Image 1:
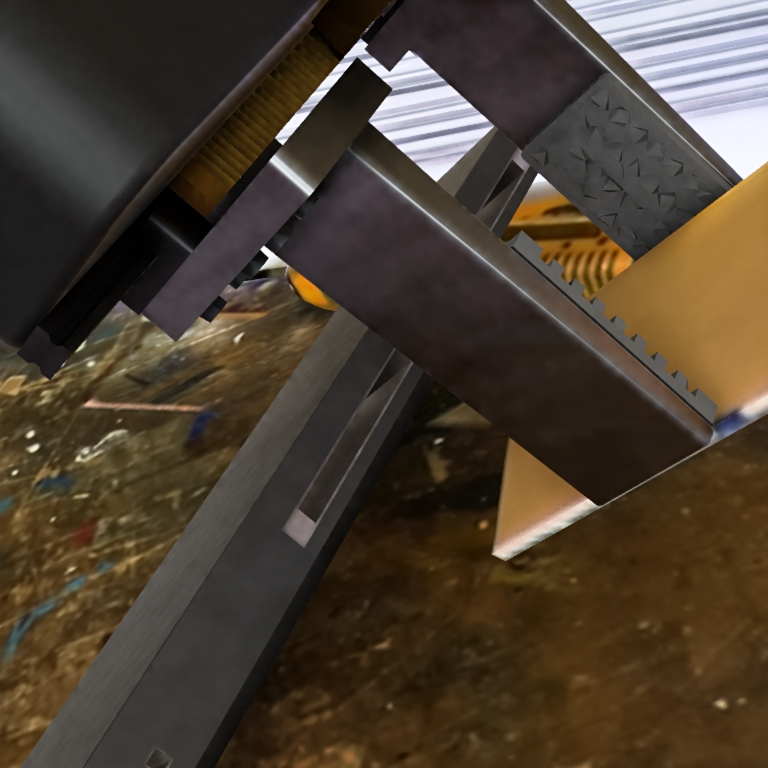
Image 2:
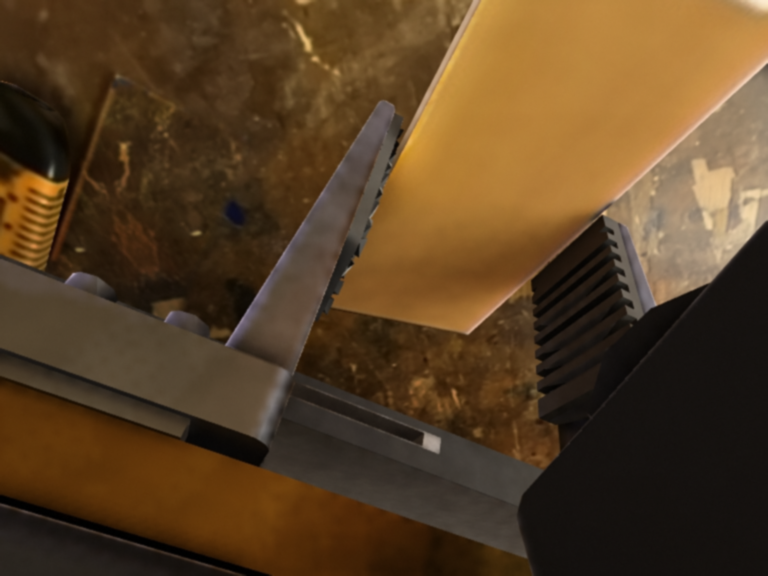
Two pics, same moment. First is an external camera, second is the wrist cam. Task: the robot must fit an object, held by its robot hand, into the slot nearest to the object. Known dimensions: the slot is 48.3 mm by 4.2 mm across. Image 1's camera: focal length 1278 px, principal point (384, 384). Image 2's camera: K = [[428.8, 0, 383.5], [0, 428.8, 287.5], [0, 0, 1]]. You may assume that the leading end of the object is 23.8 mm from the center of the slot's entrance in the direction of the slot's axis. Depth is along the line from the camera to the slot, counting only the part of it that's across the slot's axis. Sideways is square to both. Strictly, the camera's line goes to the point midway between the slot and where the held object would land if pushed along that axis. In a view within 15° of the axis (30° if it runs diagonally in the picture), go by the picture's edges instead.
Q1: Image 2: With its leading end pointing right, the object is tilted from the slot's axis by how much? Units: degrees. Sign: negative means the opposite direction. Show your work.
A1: Leading end at (398, 318)
50 mm back along its center line: (497, 194)
If it were straight, that would be at (496, 192)
The difference has a component of 2.6 px right
At about 4.78 px/mm, that's 2.6 / 4.78 = 0.5 mm
Its back end leans asin(0.5 / 50) = 1° that way, so its leading end points left
Final answer: -1
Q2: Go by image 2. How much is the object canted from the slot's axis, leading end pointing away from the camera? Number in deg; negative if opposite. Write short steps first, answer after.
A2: If it were straight, the object would be seen about 42° from end-on
It's seen about 42° from end-on
Its back end leans 42 - 42 = 0°
Final answer: 0
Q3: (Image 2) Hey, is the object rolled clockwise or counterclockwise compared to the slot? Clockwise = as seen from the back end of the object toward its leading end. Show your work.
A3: Across its leading end, its midline runs from (321, 302) to (466, 331)
Matched to the slot, that would run from (325, 285) to (467, 348)
So it's rolled about 15° counterclockwise
Final answer: Counterclockwise
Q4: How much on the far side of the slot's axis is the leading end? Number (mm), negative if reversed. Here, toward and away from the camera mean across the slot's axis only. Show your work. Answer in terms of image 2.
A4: Image 2: leading end at (398, 318), slot at (352, 411)
Image 1: leading end at (511, 449), slot at (358, 430)
Let g be the gap along the axis, d the offset away from image 2's camera, and s the offset to the right in image 2
s ≈ -7.3 mm
In image 2 it looks 28.3 mm out along the axis: 0.48 g + 0.88 d + 0.05 s = 28.3
In image 1 it looks 20.0 mm out along the axis: 0.68 g - 0.08 d - 0.73 s = 20.0
Solving: g = 23.9 mm, d = 19.6 mm
Final answer: 19.6
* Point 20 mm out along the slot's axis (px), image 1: (417, 384)
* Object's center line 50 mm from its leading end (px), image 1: (707, 319)
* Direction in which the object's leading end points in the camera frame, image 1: [-0.54, 0.44, 0.71]
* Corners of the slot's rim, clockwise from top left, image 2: (279, 376), (424, 433), (422, 446), (273, 388)
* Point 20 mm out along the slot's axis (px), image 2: (377, 384)
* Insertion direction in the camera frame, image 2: [-0.39, 0.58, 0.72]
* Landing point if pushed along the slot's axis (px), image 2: (369, 355)
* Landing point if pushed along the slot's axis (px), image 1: (436, 499)
